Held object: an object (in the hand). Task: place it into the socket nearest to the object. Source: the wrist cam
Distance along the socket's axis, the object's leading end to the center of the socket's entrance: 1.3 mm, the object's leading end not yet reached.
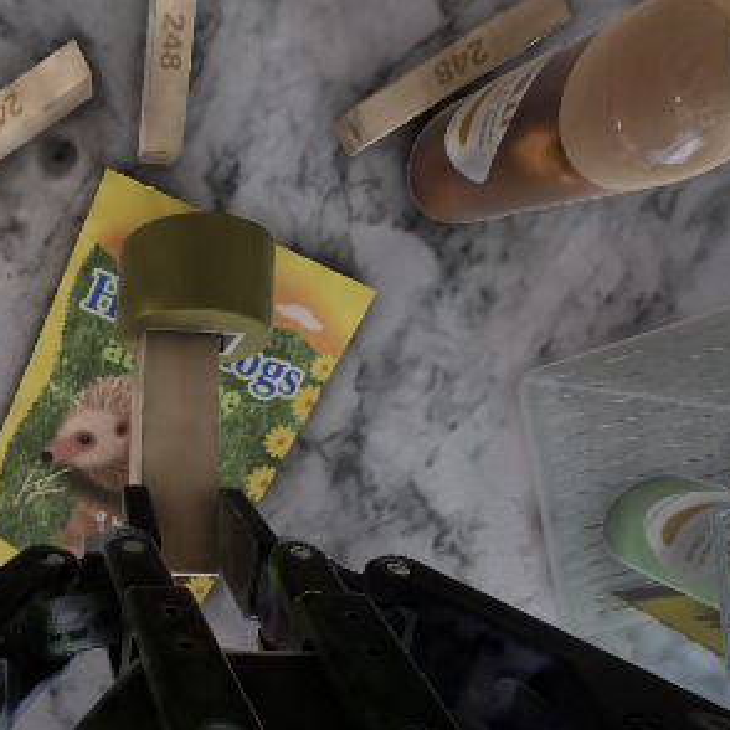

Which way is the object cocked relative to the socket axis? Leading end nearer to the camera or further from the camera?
Further
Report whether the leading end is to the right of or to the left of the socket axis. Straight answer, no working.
Left
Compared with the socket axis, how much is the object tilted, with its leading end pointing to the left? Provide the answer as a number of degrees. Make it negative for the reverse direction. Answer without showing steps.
4
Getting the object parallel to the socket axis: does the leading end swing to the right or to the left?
Right
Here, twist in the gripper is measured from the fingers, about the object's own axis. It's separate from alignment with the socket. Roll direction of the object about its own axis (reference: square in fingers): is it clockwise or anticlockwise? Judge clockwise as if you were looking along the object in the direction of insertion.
Clockwise
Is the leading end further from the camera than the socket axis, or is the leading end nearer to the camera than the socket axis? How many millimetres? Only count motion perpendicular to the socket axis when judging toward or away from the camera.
Hard to tell from this view: probably between 5.0 mm nearer and 5.0 mm further. I'd look again from closer, or from another side.
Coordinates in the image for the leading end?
(175, 342)
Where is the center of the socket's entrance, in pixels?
(190, 341)
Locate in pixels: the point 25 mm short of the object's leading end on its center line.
(176, 413)
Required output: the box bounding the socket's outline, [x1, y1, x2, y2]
[148, 328, 237, 353]
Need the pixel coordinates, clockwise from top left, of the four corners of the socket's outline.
(155, 328), (237, 334), (223, 353), (148, 347)
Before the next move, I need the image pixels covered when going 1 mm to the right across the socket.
3.0
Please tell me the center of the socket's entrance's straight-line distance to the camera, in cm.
19.7 cm
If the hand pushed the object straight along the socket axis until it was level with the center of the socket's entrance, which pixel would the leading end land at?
(175, 338)
